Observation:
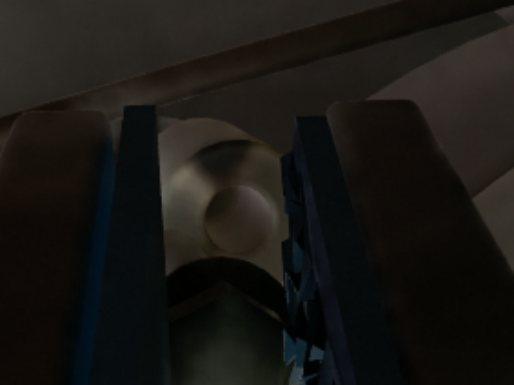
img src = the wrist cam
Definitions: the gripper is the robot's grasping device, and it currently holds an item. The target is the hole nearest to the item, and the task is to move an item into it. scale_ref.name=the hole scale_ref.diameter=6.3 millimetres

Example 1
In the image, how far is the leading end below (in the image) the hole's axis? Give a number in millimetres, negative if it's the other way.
3

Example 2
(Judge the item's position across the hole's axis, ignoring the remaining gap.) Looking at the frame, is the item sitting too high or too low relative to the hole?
Too low

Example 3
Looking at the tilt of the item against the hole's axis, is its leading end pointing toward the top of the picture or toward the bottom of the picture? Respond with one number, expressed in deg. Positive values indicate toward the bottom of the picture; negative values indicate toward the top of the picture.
0

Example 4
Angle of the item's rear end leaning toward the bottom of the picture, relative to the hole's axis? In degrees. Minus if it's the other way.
0
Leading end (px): (169, 259)
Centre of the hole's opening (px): (239, 220)
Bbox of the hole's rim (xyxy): [205, 186, 272, 254]
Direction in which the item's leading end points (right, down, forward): [-0.17, -0.28, 0.95]

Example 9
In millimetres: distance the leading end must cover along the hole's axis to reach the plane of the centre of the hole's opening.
Can't tell exactly when looking along the axis: probably 0 to 2 mm. A side view would settle it.
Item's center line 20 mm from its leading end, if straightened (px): (195, 301)
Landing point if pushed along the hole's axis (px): (169, 259)
